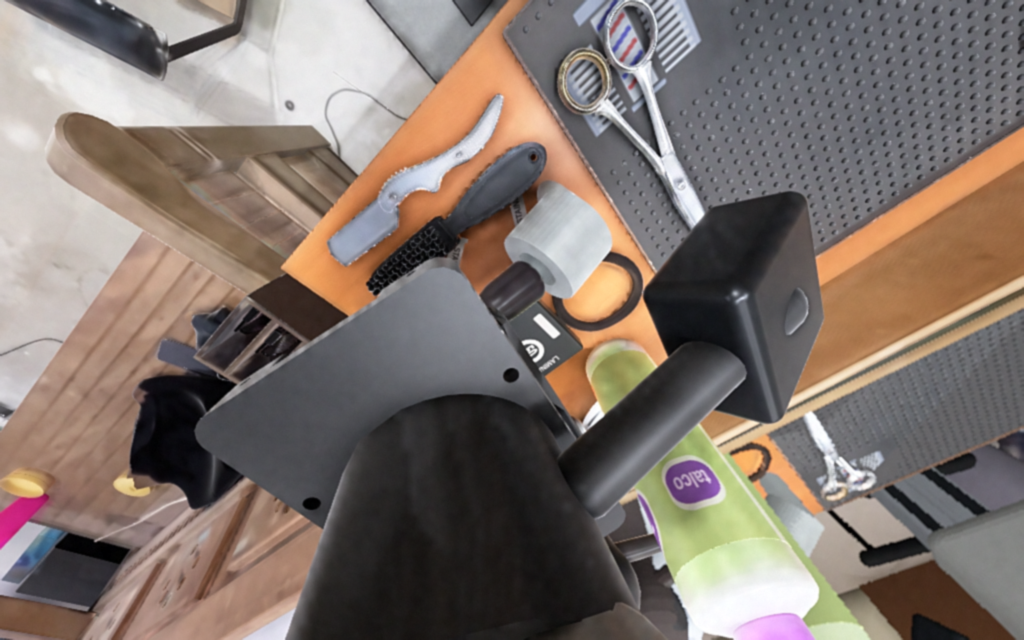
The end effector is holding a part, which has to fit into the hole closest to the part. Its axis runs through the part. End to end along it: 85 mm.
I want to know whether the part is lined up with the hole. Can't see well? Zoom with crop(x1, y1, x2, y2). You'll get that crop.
crop(480, 230, 580, 330)
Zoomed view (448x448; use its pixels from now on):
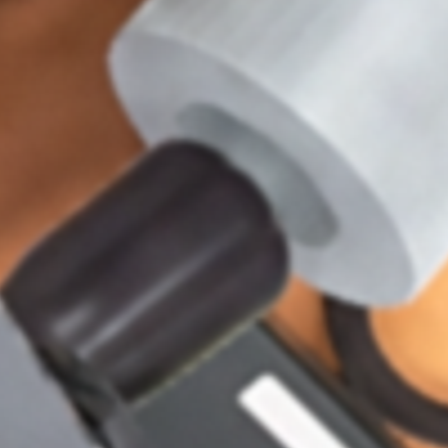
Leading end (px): (246, 199)
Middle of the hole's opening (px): (257, 177)
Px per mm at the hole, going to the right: 7.9
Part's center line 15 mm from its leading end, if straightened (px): (171, 287)
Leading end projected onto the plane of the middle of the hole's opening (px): (263, 180)
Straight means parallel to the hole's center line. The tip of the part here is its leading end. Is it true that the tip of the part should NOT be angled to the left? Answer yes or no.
no
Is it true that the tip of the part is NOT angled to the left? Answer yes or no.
yes
